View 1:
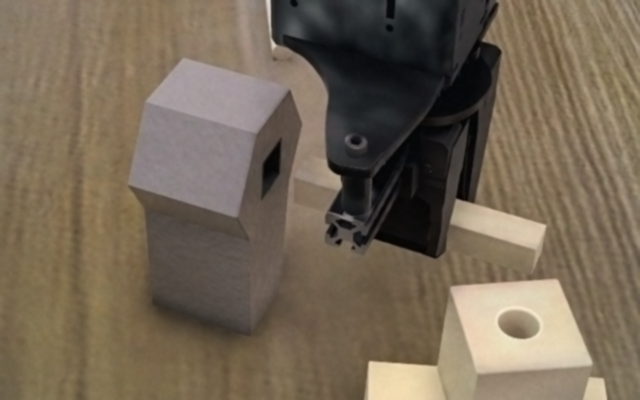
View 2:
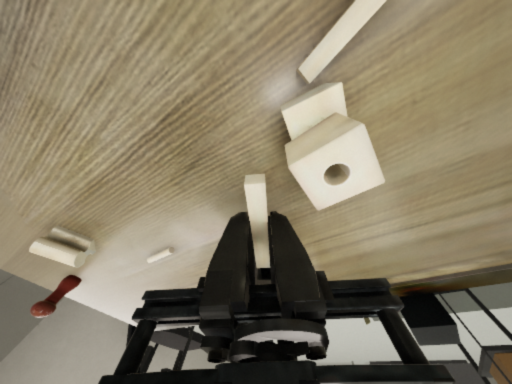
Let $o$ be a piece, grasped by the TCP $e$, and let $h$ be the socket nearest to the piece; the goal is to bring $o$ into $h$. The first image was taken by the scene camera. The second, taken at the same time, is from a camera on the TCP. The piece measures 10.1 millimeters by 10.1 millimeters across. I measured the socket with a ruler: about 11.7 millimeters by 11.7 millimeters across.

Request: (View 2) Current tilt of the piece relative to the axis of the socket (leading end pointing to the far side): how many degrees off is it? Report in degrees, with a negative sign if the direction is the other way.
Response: 1
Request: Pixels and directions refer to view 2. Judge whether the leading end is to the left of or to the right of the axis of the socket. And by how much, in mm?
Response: 1.5 mm left
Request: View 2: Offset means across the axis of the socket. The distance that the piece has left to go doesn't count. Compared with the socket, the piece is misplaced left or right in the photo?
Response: Left
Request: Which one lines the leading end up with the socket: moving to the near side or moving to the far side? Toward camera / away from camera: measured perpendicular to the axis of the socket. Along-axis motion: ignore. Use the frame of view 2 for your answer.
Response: Near side
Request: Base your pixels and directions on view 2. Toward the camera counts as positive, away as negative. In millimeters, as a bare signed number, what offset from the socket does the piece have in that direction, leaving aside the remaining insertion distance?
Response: -2.6
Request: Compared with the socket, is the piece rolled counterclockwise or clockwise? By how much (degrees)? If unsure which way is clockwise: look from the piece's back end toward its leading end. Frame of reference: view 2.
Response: 4° counterclockwise
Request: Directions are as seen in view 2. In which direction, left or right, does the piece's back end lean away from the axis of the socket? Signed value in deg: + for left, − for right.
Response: -1
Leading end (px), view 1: (300, 178)
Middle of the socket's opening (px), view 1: (271, 168)
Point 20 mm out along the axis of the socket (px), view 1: (338, 188)
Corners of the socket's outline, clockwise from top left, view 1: (280, 140), (278, 173), (262, 196), (263, 163)
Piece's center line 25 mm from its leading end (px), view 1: (384, 203)
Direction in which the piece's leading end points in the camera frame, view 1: [-0.92, -0.28, 0.27]
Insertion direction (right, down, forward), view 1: [-0.93, -0.27, 0.25]
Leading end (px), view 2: (263, 261)
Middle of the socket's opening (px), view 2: (266, 270)
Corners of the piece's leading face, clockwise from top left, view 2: (256, 255), (270, 255), (270, 267), (256, 268)
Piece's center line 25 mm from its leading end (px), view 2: (261, 238)
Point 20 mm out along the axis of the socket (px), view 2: (264, 254)
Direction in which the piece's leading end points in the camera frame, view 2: [0.09, 0.83, 0.55]
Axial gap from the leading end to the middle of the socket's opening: 8.0 mm
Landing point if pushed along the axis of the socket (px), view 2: (264, 267)
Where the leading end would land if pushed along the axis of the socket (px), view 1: (274, 171)
